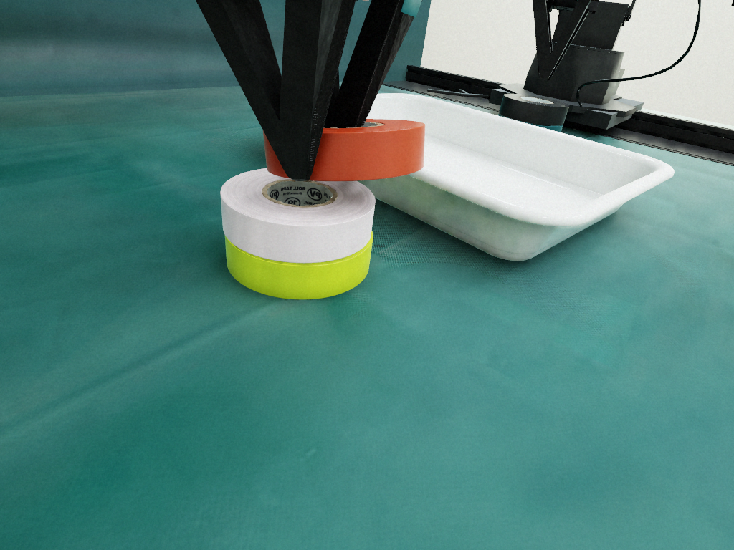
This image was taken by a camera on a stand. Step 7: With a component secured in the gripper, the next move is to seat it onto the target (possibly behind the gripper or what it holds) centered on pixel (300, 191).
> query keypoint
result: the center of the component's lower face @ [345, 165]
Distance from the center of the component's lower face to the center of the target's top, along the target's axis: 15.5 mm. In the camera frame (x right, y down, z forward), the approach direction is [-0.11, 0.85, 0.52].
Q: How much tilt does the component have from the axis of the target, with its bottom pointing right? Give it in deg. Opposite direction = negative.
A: 7

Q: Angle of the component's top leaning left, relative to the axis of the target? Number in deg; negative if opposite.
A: 7

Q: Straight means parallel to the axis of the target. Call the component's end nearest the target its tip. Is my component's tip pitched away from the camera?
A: No.

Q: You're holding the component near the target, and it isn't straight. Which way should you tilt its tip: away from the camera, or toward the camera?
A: away

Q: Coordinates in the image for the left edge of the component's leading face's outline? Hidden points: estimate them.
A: [267, 168]

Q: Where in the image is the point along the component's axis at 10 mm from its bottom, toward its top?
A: [345, 144]

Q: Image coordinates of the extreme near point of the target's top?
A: [294, 224]

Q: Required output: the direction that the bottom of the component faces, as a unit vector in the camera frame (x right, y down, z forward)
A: [0.01, 0.91, 0.40]

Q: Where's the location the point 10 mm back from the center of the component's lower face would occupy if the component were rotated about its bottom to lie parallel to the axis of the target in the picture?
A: [347, 145]

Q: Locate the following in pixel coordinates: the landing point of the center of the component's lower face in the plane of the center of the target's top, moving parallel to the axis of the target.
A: [343, 195]
